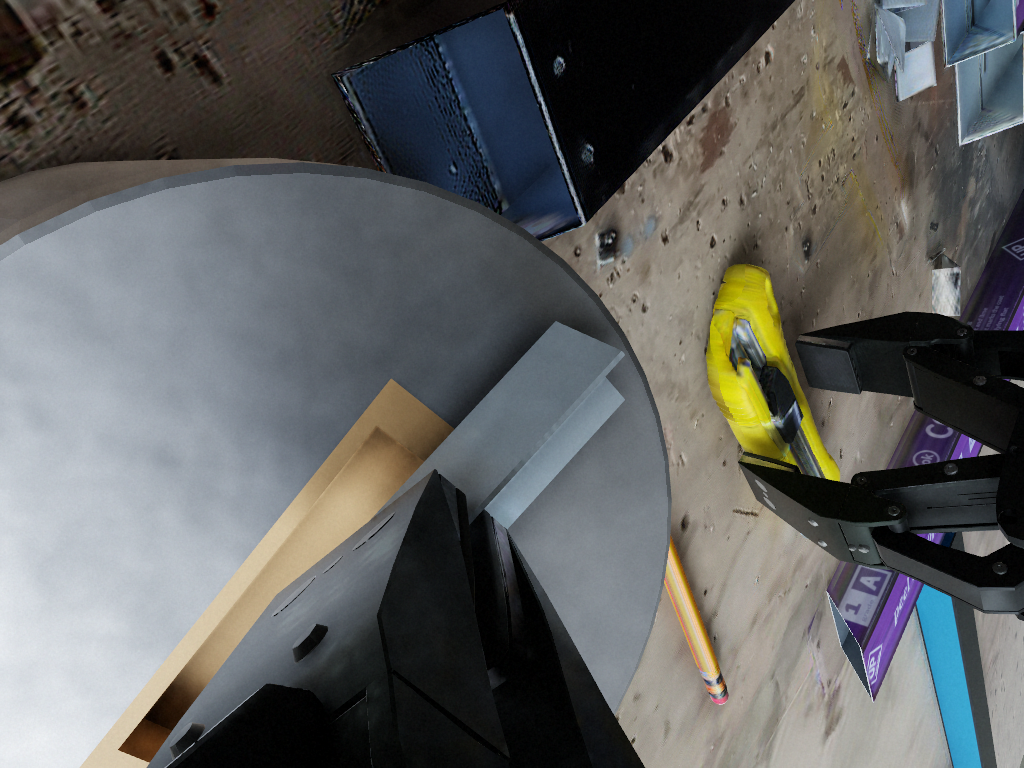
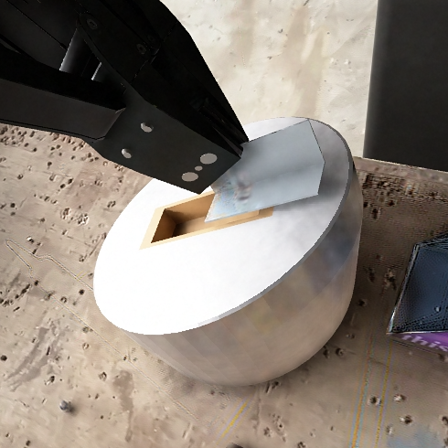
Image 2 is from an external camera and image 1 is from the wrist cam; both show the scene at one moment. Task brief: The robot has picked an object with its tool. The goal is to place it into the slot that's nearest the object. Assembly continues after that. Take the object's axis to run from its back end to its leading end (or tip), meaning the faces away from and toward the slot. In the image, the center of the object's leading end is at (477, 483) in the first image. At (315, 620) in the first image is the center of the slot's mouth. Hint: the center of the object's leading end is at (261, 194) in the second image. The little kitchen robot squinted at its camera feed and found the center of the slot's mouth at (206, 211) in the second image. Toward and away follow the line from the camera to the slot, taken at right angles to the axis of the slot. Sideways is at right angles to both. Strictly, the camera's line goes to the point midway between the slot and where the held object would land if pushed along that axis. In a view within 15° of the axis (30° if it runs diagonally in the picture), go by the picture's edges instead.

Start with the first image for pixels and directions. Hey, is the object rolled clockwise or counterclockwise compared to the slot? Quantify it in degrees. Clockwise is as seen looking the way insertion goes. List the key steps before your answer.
Across its leading end, its midline runs from (359, 610) to (590, 360)
Matched to the slot, that would run from (369, 616) to (582, 353)
So it's rolled about 4° clockwise
Answer: 4° clockwise

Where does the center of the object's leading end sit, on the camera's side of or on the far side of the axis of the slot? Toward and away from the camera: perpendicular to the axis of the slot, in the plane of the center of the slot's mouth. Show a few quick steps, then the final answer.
The first image: leading end at (477, 483), slot at (315, 620)
The second image: leading end at (261, 194), slot at (206, 211)
Let g be the gap along the axis, d the offset away from the first image's camera, and s the offset to the right in the first image
s ≈ 28.7 mm
In the first image it looks -4.6 mm out along the axis: 0.55 g + 0.82 d - 0.17 s = -4.6
In the second image it looks -6.8 mm out along the axis: 0.86 g - 0.34 d - 0.37 s = -6.8
Solving: g = 3.6 mm, d = -2.1 mm
Answer: camera's side

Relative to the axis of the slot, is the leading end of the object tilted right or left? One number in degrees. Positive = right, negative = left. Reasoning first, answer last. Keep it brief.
Leading end at (477, 483)
10 mm back along its center line: (507, 511)
If it were straight, that would be at (510, 510)
The difference has a component of 3.1 px left
At about 7.67 px/mm, that's 3.1 / 7.67 = 0.4 mm
Its back end leans asin(0.4 / 10) = 2° that way, so its leading end points right
Answer: 2

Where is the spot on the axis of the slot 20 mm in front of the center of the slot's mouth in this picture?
(360, 702)

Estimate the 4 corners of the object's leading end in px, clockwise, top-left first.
(555, 321), (622, 398), (401, 641), (315, 578)

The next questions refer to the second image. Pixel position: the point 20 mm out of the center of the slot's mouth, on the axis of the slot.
(180, 173)

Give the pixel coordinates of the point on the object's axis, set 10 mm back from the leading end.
(250, 173)

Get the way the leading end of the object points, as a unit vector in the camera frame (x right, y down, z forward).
[0.49, 0.54, 0.68]

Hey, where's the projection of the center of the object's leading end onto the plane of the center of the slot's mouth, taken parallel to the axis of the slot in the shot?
(265, 201)

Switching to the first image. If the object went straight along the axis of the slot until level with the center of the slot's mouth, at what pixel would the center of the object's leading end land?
(466, 474)

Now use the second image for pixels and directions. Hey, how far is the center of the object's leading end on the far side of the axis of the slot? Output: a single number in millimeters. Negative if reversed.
-18.2

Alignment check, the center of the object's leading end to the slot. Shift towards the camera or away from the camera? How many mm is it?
18.2 mm away
